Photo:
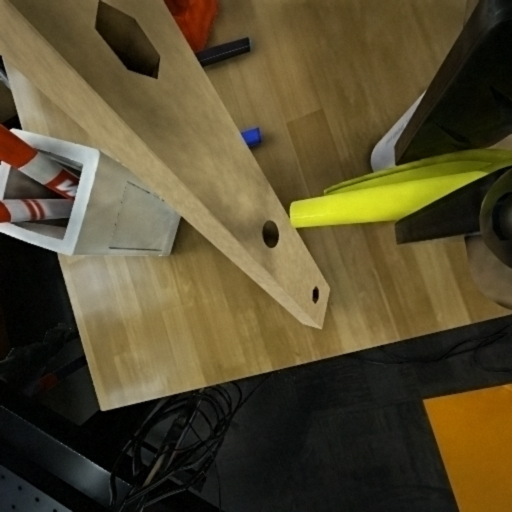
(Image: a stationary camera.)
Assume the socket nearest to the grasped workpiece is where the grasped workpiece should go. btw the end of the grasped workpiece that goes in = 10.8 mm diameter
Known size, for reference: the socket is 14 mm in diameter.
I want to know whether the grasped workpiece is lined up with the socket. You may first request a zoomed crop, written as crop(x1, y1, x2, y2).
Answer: crop(240, 100, 480, 340)
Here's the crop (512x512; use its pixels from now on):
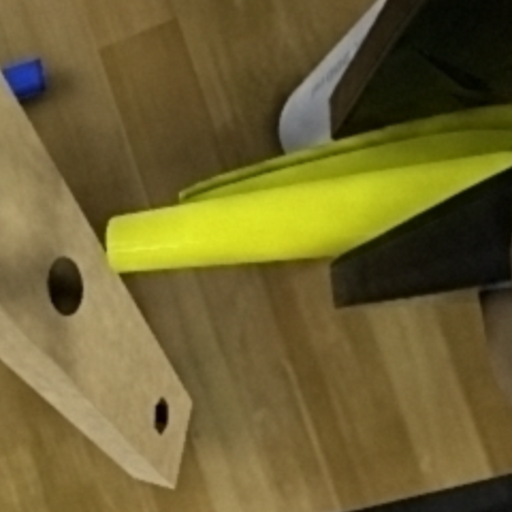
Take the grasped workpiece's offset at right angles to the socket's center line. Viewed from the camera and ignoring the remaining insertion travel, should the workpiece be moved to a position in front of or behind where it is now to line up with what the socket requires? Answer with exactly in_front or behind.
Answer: behind
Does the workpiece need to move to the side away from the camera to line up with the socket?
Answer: Yes
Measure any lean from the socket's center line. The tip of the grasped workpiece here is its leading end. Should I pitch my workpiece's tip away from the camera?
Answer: Yes.
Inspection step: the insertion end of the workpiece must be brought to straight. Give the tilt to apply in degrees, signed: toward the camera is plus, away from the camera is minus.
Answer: -10°
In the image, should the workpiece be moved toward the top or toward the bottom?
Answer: Bottom
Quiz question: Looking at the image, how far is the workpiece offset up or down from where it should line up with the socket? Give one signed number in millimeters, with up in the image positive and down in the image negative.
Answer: +7.0 mm
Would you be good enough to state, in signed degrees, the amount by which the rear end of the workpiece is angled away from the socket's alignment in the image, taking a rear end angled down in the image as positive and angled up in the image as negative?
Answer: +3°
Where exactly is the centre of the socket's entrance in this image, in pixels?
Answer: [66, 286]
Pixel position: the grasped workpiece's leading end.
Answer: [114, 245]
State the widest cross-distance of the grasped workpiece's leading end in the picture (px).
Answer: 55 px
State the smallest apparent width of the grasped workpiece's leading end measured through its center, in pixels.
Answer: 17 px
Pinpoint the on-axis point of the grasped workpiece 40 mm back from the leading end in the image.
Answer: [396, 207]
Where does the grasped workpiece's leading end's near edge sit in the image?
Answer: [105, 245]
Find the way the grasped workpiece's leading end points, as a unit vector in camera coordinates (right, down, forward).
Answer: [-0.85, 0.00, 0.52]
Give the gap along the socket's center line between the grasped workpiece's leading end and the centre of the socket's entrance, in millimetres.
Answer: 15.0 mm
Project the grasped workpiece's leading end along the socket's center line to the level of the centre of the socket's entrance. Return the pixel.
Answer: [55, 257]
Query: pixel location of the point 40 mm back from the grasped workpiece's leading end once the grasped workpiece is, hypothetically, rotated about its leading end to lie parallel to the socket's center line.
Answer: [411, 186]
